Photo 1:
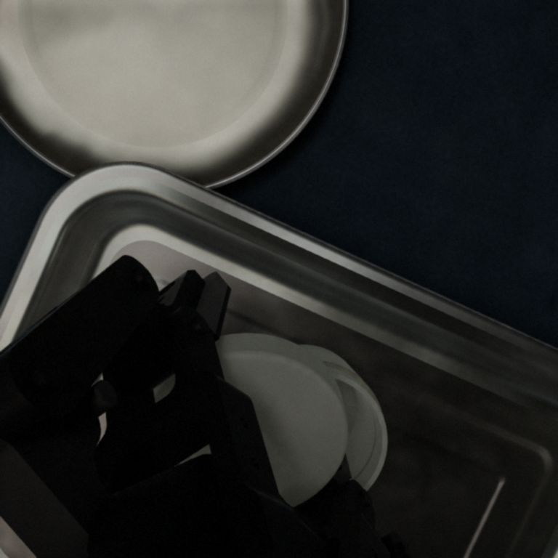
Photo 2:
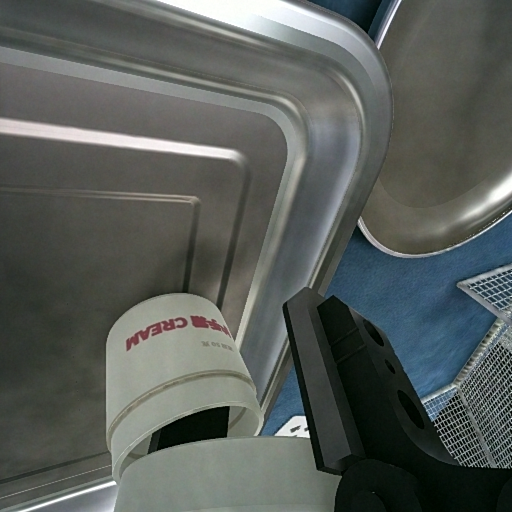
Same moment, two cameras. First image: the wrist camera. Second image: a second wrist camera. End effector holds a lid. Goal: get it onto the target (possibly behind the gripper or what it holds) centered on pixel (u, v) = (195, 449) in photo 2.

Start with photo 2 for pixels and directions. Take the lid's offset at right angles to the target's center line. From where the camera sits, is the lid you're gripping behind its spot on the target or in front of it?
In front

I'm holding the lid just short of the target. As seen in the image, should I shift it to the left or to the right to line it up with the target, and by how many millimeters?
To the left, 11.0 mm

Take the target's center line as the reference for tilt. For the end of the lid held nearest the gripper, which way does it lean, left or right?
left

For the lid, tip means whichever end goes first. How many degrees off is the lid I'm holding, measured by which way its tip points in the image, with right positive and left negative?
20°

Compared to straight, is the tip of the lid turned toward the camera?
Yes
